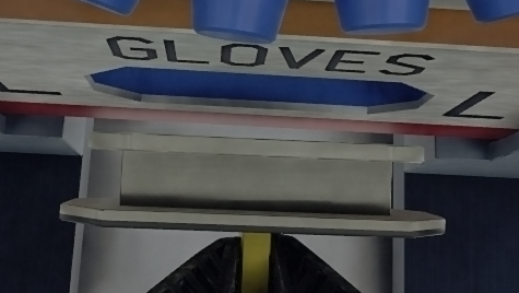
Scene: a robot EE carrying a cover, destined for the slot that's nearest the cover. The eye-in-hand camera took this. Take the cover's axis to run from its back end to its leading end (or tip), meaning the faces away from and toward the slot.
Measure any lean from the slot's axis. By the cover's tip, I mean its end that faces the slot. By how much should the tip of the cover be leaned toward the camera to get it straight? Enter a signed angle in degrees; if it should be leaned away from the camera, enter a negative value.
-8°

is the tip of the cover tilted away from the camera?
no

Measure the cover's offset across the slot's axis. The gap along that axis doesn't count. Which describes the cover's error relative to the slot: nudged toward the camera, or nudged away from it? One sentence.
It's nudged toward the camera.

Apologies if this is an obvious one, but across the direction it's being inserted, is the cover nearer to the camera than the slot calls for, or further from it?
nearer

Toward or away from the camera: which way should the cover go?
Away from the camera
